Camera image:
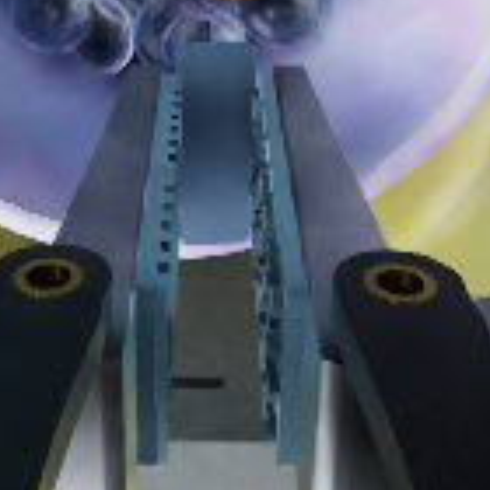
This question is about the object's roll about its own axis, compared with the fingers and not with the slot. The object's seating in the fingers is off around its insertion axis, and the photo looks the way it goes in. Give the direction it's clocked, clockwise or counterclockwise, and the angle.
counterclockwise, 8°
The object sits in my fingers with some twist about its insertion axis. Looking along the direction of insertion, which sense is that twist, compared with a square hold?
Counterclockwise
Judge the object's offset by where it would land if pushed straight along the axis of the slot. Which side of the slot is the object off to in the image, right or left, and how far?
Right, 3.3 mm
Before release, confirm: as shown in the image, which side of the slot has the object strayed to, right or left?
Right
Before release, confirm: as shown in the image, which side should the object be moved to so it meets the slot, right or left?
Left
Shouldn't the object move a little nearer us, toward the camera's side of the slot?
No
